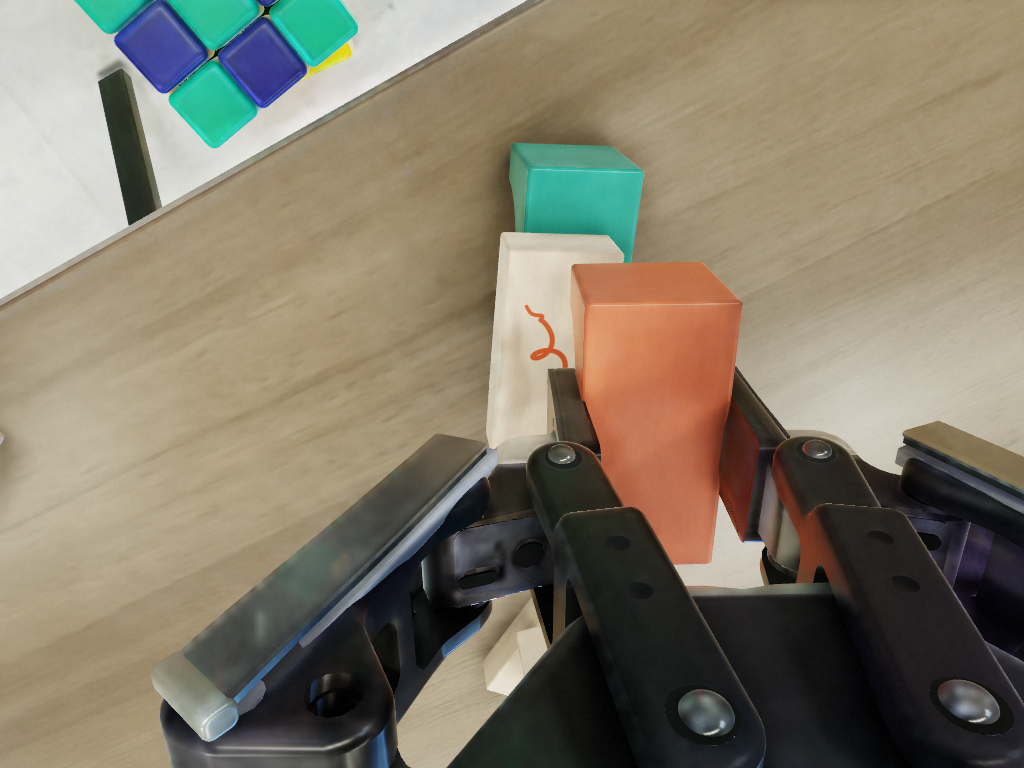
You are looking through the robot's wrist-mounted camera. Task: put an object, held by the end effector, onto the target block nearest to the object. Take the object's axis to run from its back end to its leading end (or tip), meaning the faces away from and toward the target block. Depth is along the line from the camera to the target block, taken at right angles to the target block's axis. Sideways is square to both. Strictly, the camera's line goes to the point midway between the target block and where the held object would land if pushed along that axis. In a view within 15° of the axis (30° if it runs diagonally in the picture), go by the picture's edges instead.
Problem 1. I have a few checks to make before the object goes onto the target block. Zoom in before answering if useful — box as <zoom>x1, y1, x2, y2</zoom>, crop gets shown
<zoom>400, 0, 920, 520</zoom>
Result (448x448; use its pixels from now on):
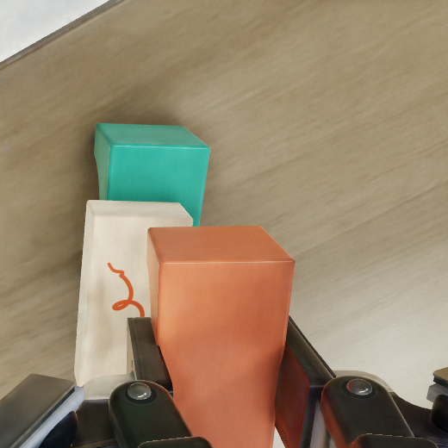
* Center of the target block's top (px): (133, 314)
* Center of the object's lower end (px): (198, 332)
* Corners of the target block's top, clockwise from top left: (93, 215), (195, 217), (166, 397), (78, 399)
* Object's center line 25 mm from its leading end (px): (215, 373)
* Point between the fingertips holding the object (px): (203, 349)
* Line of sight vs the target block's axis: 30 degrees
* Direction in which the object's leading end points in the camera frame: [-0.02, -0.40, 0.92]
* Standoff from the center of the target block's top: 17.9 mm
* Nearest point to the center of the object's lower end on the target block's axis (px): (146, 344)
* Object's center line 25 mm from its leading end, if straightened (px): (227, 382)
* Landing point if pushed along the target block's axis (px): (180, 303)

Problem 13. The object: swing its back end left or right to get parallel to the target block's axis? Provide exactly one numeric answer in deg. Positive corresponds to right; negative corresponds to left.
4

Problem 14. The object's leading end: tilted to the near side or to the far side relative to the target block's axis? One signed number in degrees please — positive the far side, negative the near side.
9

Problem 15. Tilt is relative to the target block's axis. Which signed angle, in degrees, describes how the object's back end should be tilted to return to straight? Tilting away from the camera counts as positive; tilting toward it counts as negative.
+9°

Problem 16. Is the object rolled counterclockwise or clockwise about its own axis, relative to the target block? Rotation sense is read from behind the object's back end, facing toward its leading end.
Counterclockwise

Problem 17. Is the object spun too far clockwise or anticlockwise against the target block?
anticlockwise
